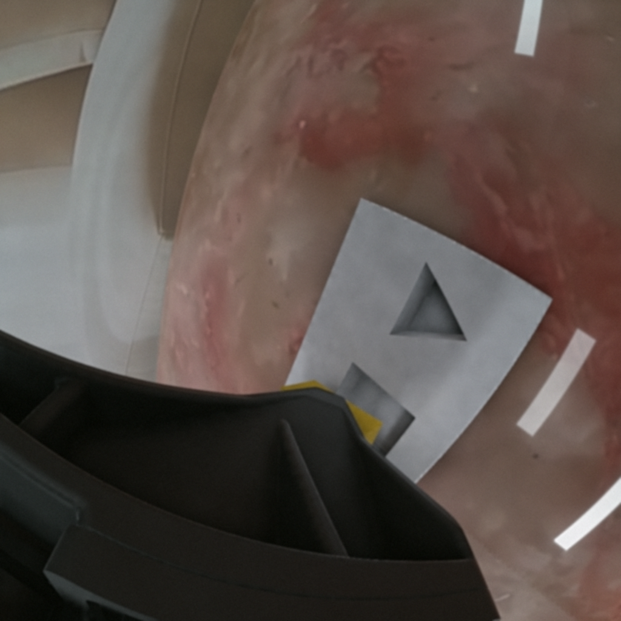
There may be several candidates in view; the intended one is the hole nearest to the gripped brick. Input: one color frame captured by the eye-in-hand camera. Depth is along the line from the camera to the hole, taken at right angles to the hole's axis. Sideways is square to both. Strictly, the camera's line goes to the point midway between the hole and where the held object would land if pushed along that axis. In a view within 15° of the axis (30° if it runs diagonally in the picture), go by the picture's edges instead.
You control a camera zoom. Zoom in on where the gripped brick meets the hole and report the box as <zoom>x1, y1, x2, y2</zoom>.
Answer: <zoom>230, 310, 450, 530</zoom>
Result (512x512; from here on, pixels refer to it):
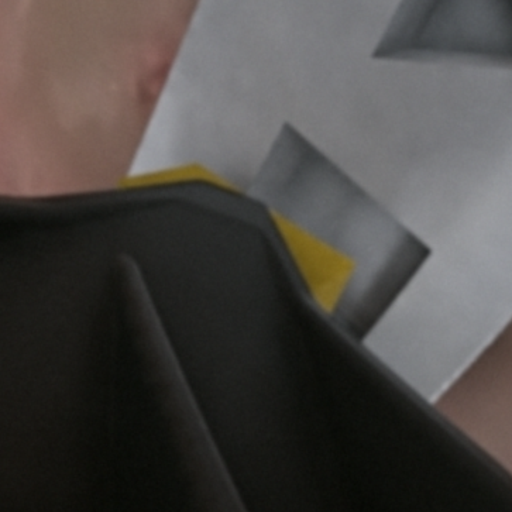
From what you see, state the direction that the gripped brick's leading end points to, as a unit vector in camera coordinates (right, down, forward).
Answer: [0.59, 0.06, 0.80]
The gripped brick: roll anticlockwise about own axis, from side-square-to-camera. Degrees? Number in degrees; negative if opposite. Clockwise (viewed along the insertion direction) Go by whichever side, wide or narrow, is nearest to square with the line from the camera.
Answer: 33.2
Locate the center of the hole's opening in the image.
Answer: (310, 253)
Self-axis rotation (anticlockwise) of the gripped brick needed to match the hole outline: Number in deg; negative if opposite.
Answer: -10.0
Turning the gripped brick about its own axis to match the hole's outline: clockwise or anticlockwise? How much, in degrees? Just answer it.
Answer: 10.0 degrees clockwise
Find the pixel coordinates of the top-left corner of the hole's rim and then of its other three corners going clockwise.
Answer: (285, 120), (432, 250), (332, 376), (214, 252)
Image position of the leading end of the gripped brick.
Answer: (236, 290)
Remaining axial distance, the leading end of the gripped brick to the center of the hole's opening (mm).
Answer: 13.4 mm
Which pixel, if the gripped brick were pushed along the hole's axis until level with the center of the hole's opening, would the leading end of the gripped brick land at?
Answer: (287, 265)
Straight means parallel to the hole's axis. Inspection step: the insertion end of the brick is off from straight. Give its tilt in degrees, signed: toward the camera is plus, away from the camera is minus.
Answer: -10.9°
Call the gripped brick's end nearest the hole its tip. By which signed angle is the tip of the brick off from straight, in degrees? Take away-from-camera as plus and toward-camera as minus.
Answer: +10.9°
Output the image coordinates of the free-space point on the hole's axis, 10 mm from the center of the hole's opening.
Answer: (274, 272)
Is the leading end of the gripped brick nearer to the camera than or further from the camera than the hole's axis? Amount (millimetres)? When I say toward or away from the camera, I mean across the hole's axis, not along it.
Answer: 6.3 mm further
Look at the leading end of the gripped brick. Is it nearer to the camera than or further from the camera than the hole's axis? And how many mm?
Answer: 6.3 mm further
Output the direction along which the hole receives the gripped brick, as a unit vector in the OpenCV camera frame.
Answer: [0.71, -0.04, 0.70]
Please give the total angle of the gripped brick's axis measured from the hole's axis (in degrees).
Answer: 10.9
